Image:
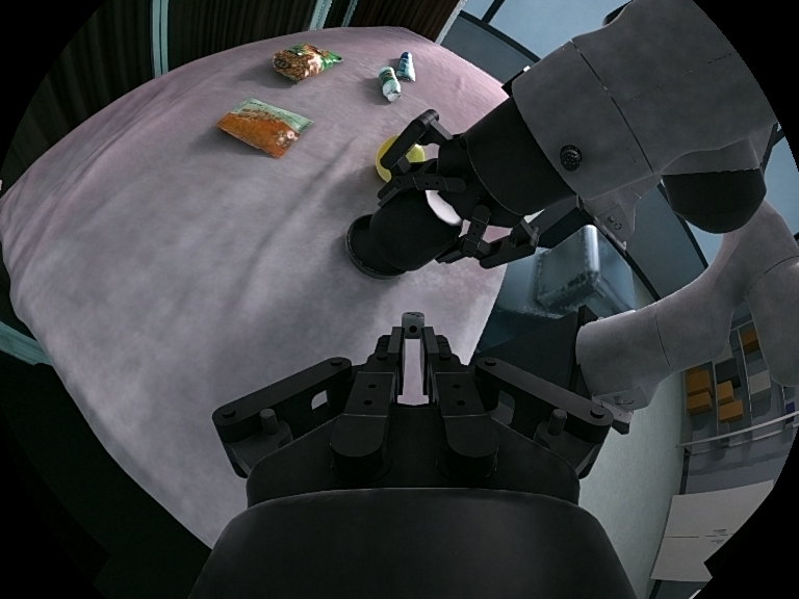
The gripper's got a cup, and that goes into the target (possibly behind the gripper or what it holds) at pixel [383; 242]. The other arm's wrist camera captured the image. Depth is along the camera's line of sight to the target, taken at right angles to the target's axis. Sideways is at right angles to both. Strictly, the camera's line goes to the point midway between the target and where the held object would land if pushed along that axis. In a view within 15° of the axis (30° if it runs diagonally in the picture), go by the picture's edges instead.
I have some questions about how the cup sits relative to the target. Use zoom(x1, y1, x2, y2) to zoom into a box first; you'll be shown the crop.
zoom(320, 180, 470, 330)
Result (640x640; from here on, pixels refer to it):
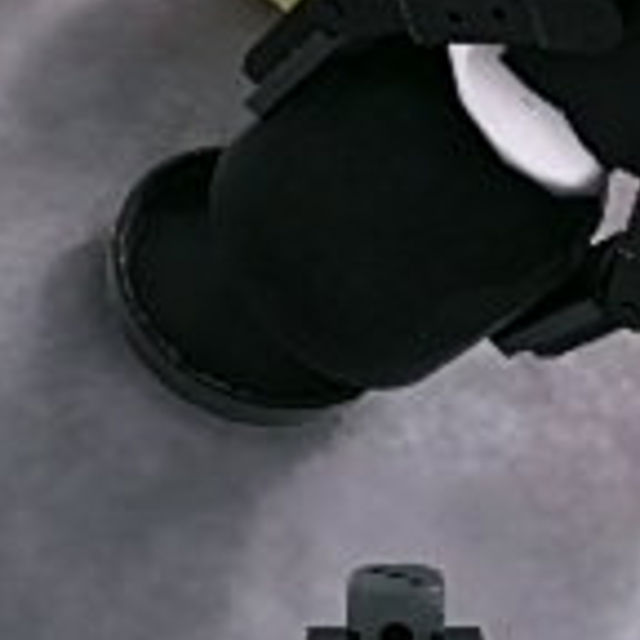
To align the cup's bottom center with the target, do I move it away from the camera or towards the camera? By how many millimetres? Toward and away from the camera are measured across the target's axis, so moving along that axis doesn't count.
Away, 2.3 mm
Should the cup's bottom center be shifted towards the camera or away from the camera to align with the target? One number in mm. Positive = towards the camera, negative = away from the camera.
-2.3
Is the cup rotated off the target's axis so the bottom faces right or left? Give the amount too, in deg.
Left, 13 deg
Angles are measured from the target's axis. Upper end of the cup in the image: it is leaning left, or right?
right
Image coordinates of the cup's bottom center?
(343, 247)
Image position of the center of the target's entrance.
(268, 268)
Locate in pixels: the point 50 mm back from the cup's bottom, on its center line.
(478, 144)
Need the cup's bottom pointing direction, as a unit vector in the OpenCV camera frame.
[-0.58, 0.31, 0.75]
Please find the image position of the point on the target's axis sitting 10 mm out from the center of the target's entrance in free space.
(281, 247)
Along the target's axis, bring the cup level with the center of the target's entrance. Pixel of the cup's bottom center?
(306, 300)
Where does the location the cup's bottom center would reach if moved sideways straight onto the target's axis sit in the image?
(302, 213)
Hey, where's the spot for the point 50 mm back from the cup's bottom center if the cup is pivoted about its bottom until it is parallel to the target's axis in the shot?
(431, 120)
